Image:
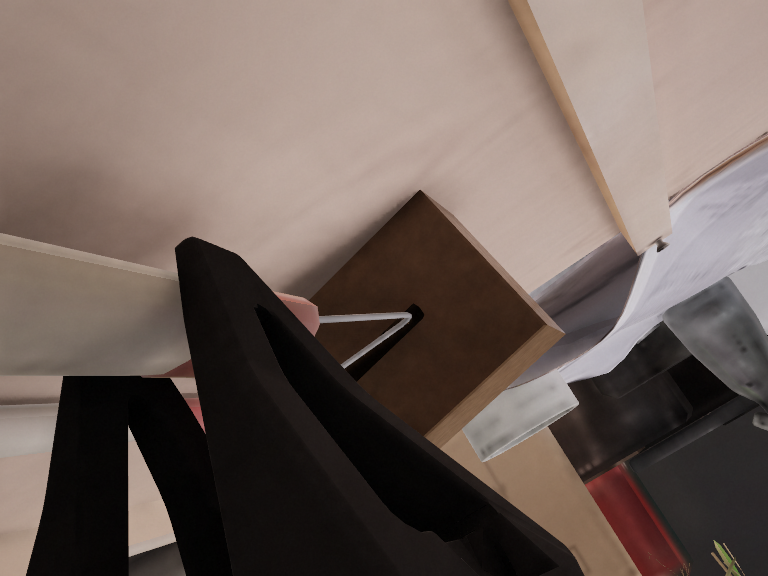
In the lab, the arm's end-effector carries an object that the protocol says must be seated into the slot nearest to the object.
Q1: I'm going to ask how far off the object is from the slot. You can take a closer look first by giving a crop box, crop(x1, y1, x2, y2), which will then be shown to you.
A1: crop(290, 270, 490, 470)
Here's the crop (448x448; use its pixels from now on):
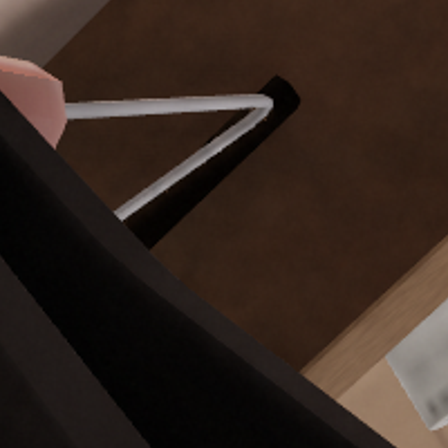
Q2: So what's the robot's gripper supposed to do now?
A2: Twist the object 9° counterclockwise, as seen from its rear end. Then push it straight in.
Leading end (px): (178,175)
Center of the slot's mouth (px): (189,184)
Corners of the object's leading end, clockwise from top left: (87,233), (265,105), (272,115), (93,243)
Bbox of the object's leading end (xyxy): [87, 105, 272, 243]
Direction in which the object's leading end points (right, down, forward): [0.36, 0.11, 0.93]
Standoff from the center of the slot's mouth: 2.5 mm
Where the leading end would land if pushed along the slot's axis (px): (185,176)
